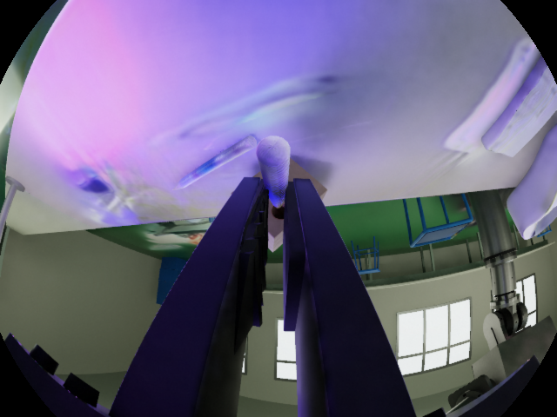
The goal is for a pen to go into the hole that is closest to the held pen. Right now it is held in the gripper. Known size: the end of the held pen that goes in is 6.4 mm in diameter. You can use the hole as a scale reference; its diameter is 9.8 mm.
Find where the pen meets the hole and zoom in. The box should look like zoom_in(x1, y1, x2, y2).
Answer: zoom_in(220, 150, 320, 250)
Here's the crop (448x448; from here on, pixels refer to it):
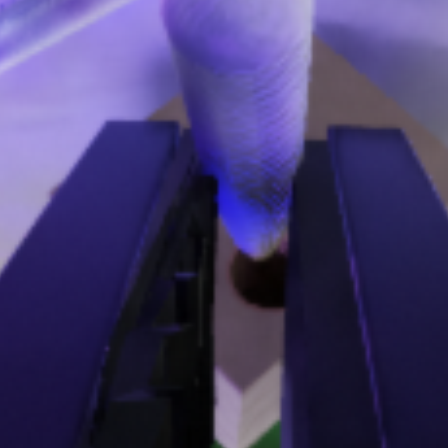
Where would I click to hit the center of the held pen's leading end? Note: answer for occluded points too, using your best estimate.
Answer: (259, 247)
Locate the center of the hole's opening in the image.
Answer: (270, 272)
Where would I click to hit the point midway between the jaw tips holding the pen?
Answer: (249, 279)
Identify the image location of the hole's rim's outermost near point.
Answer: (265, 308)
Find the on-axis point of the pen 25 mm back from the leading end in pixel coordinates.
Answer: (254, 186)
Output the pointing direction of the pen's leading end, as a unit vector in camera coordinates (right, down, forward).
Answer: [0.02, 0.20, 0.98]
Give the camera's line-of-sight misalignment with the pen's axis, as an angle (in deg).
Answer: 12
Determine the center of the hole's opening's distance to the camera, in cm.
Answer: 11.7 cm
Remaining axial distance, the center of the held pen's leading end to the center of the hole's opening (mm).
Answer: 8.8 mm
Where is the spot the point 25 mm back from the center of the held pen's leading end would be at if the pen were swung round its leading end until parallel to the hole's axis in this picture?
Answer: (272, 130)
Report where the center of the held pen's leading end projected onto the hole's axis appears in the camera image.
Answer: (274, 241)
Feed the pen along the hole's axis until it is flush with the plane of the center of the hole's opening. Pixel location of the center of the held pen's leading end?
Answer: (256, 277)
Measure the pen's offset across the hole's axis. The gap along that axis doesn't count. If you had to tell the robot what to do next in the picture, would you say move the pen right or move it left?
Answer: I'd say move it right.
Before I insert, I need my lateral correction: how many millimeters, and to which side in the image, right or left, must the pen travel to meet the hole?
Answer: 1.7 mm, right
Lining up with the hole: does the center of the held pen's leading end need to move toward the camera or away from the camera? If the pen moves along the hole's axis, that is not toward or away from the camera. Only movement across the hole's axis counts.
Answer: away
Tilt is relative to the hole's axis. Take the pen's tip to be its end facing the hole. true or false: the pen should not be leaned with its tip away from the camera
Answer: true
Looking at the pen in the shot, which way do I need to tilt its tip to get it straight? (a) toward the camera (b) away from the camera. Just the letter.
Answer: a
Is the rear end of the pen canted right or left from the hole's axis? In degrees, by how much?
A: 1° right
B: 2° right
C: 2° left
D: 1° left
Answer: C
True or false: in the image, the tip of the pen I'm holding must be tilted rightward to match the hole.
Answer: False
